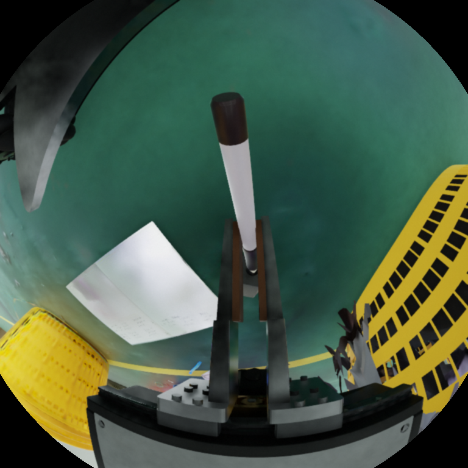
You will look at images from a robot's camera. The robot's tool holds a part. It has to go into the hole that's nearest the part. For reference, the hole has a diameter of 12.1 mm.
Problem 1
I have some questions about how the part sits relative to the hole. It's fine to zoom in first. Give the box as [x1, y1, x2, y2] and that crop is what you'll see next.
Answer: [210, 220, 310, 320]
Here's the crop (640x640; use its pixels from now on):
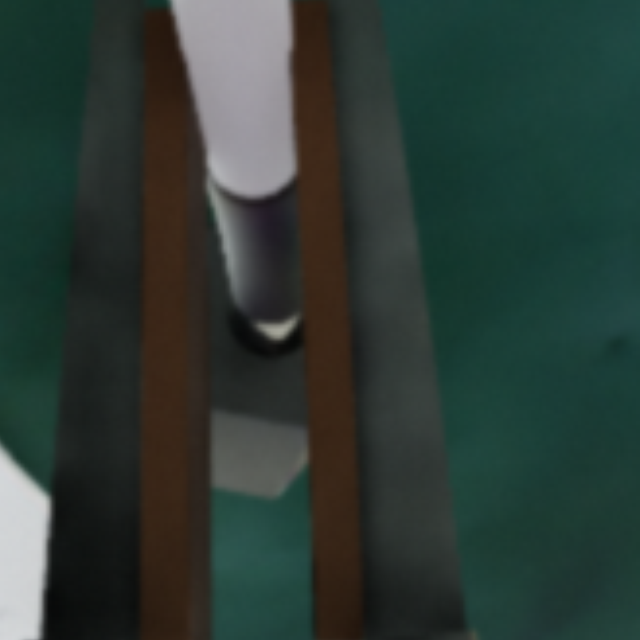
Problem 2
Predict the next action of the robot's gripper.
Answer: Swing the part's back end 7° to the right and 4° away from the viewer, pivoting on its leading end. Move the part 2 mm to the left and 3 mm away from the viewer. Then guide it straight in.
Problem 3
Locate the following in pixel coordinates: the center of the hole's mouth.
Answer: [271, 314]
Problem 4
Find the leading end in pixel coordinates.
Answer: [278, 337]
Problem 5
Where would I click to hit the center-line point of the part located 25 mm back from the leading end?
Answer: [270, 276]
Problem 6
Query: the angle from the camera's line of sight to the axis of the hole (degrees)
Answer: 19
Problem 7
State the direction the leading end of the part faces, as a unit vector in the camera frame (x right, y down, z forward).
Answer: [0.13, 0.47, 0.87]
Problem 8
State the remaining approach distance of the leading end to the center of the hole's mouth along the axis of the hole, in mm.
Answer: 1 mm
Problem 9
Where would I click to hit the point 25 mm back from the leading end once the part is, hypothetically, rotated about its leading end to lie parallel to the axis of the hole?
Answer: [300, 270]
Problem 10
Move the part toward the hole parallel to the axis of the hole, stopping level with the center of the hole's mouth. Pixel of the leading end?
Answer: [277, 339]
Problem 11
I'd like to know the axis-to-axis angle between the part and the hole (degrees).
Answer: 8
